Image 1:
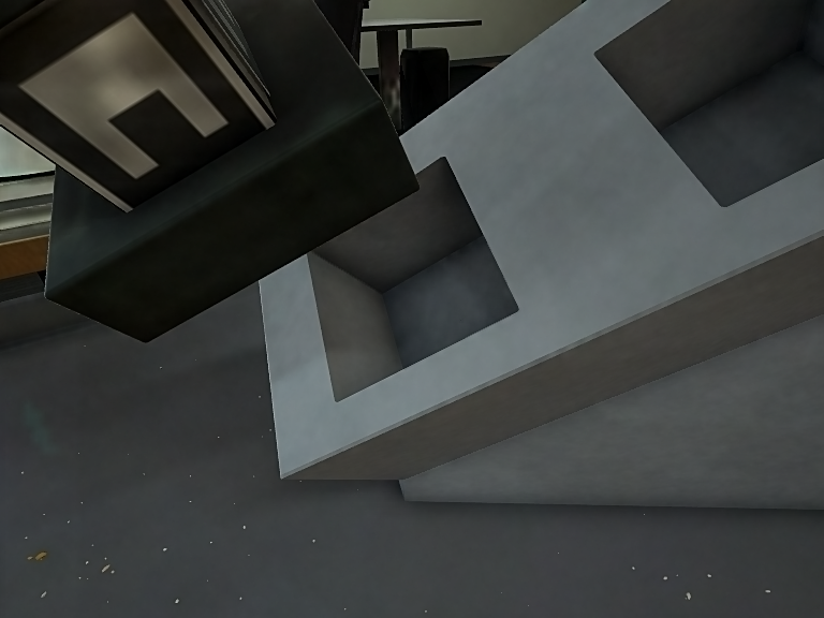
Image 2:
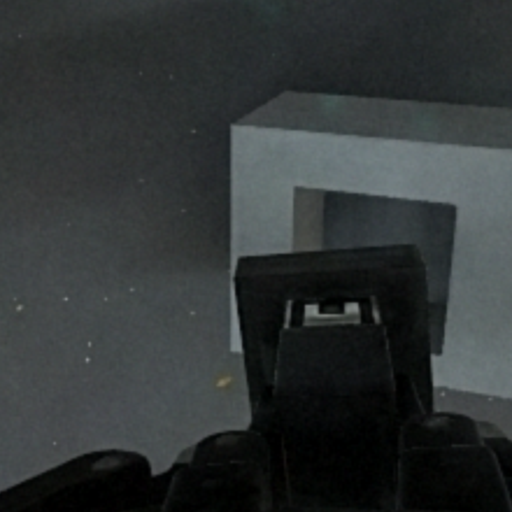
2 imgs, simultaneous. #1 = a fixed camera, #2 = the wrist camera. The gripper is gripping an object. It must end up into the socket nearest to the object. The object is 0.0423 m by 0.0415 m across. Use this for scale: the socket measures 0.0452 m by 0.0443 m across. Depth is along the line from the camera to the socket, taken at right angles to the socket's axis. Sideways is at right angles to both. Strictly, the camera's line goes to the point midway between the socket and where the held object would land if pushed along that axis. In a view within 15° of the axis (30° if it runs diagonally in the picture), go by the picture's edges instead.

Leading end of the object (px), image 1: (251, 174)
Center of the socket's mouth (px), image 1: (393, 274)
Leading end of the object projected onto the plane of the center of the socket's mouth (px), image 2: (370, 271)
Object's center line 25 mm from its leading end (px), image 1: (107, 14)
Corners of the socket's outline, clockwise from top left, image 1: (305, 248), (448, 151), (519, 311), (333, 404)
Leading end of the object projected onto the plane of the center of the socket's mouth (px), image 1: (393, 272)
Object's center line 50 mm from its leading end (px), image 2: (336, 445)
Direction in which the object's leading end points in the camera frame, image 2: [0.09, -0.43, 0.90]
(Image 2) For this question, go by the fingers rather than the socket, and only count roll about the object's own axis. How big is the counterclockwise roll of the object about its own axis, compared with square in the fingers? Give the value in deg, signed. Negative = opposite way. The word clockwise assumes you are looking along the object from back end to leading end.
-1
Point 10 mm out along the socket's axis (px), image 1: (366, 256)
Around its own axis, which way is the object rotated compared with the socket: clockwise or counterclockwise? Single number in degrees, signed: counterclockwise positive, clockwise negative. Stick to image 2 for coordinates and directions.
8
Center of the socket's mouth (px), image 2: (369, 272)
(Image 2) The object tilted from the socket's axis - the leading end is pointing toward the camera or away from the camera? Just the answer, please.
Away
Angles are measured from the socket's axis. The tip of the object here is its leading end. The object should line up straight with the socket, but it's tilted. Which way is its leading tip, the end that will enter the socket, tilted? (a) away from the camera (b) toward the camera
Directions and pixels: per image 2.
a
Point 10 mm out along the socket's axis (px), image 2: (361, 285)
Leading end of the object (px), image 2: (336, 331)
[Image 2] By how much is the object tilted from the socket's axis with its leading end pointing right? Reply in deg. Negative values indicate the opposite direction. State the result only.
-12
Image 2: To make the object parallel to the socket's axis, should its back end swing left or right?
Left
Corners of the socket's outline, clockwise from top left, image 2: (293, 186), (461, 204), (441, 356), (288, 331)
